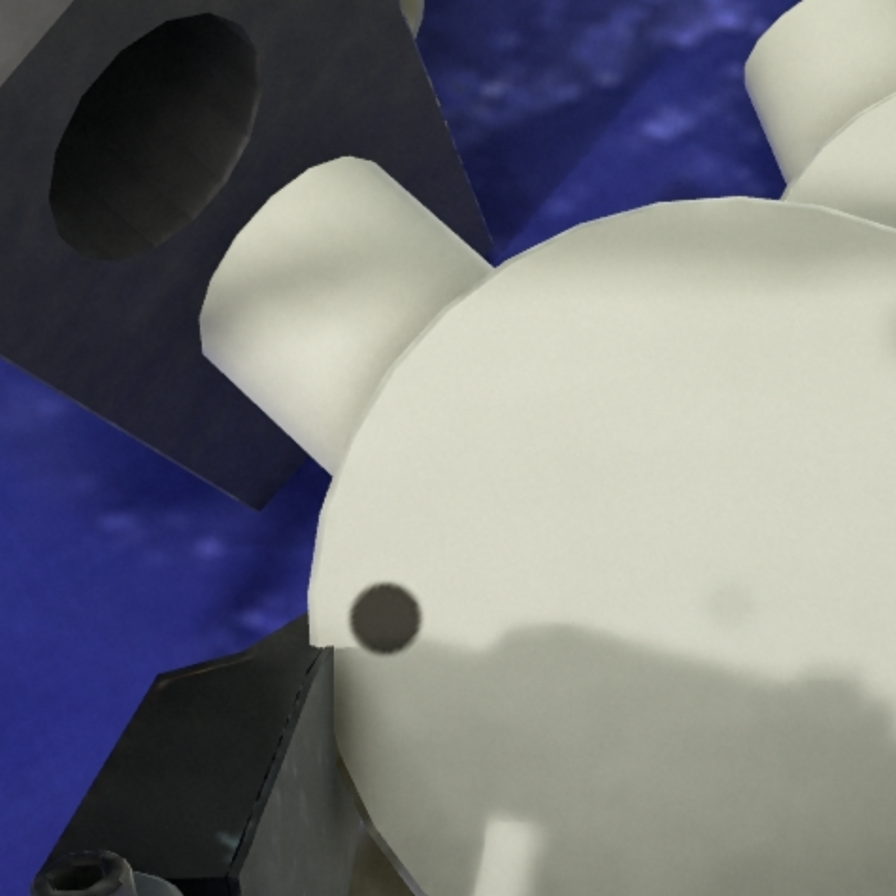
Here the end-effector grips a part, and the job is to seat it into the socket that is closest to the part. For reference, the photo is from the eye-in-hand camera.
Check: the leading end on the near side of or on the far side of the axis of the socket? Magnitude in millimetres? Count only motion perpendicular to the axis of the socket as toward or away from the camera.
7 mm to the far side
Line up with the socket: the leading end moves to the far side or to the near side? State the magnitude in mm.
7 mm to the near side
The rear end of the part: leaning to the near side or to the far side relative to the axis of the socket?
Far side
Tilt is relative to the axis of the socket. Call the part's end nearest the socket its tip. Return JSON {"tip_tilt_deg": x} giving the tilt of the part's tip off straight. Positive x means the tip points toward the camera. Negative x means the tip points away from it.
{"tip_tilt_deg": 2}
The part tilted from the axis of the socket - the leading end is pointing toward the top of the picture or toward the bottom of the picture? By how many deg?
1 degree up
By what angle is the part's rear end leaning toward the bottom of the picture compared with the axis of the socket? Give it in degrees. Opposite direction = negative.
1
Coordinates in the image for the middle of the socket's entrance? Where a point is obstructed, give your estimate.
(160, 144)
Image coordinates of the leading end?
(290, 263)
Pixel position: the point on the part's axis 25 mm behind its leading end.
(477, 434)
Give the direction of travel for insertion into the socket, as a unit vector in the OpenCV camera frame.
[-0.74, -0.67, 0.11]
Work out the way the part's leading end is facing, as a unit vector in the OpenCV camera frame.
[-0.73, -0.68, 0.08]
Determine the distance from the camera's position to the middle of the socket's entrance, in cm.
14.1 cm
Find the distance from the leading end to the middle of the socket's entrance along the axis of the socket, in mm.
13
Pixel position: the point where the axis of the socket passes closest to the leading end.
(263, 235)
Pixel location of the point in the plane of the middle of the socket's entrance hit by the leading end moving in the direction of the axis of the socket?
(192, 176)
